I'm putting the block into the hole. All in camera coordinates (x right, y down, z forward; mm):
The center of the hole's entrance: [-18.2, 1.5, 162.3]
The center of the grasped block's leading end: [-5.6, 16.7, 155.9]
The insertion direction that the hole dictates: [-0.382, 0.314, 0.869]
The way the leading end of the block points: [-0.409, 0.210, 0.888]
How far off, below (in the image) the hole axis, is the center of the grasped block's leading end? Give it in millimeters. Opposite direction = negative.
16.5

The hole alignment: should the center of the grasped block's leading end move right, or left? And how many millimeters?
Left, 11.3 mm

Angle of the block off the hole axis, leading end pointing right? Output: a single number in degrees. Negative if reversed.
-1.8

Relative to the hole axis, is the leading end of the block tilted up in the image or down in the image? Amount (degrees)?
Up, 6.0°
